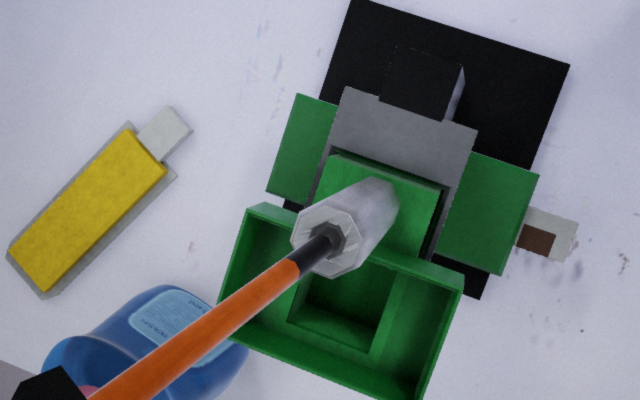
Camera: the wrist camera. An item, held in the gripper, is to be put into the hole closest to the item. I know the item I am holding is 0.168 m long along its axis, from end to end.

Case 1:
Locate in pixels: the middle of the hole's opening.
(326, 241)
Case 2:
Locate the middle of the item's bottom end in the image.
(324, 242)
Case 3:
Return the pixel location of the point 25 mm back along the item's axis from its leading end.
(291, 268)
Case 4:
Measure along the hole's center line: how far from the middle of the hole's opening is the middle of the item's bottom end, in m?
Can't tell exactly from nearly end-on: probably 0.000 to 0.019 m. A side view would settle it.
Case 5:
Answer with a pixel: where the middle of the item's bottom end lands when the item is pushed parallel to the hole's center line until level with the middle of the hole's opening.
(326, 241)
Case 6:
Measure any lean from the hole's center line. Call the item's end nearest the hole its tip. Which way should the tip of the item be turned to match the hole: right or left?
Left
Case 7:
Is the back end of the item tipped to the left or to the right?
left
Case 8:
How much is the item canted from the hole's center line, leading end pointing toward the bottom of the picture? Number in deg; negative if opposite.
-8
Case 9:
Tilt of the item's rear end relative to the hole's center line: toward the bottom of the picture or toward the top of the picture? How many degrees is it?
8° down
